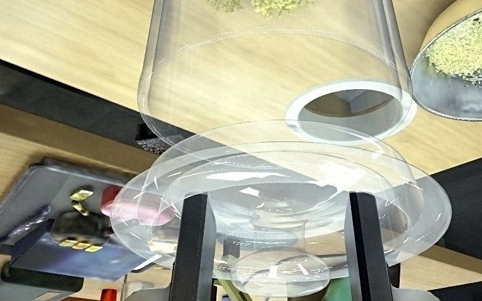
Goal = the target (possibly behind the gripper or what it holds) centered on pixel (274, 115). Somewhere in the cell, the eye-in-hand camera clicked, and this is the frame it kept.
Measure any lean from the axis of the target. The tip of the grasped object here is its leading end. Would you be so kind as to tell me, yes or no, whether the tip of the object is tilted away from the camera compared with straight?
Yes
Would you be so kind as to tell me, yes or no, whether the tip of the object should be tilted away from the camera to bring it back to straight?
No
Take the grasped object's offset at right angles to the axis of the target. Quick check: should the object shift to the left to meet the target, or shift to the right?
It should shift to the left.
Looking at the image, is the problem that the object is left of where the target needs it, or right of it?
It's right of it.
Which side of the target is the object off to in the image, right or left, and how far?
Right, 0.7 mm
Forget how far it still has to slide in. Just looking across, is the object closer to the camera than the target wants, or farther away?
closer
